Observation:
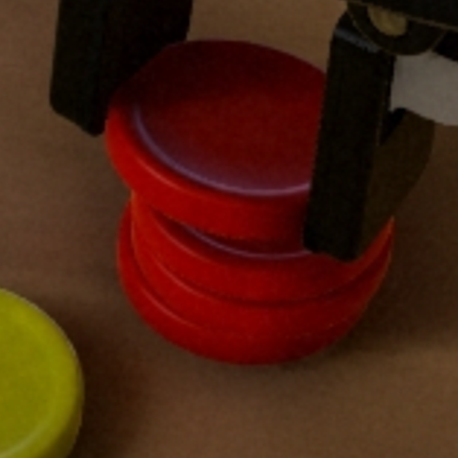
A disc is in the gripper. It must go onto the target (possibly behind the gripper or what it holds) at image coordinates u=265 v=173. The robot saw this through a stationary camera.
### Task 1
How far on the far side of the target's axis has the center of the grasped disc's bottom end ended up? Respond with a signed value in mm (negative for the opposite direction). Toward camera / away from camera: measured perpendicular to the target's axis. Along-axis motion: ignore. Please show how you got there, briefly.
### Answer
Bottom at (235, 155), target at (265, 173)
Gap along the axis ≈ 6.7 mm
Pushed straight on, it lands at (231, 193)
Its miss has a component of 23.4 px nearer to the camera
Scale that way ≈ 6.19 px/mm
Offset = 23.4 / 6.19 = 3.8 mm
Answer: -3.8
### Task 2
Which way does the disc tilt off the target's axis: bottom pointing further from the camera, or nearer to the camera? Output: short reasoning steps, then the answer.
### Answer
If it were straight, the disc would be seen about 42° from end-on
It's seen about 52° from end-on
Its top leans 52 - 42 = 10° further from the camera, so its bottom points nearer to the camera
Answer: nearer
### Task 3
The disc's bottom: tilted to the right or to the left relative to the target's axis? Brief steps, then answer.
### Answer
Bottom at (235, 155)
10 mm back along its center line: (250, 90)
If it were straight, that would be at (241, 98)
The difference has a component of 7.8 px to the right
At about 8.53 px/mm, that's 7.8 / 8.53 = 0.9 mm
Its top leans asin(0.9 / 10) = 5° that way, so its bottom points to the left
Answer: left
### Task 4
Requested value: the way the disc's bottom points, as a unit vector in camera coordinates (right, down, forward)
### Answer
[-0.13, 0.80, 0.58]
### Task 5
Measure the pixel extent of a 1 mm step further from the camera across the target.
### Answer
6.2
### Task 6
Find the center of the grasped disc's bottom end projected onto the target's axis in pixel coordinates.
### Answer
(269, 136)
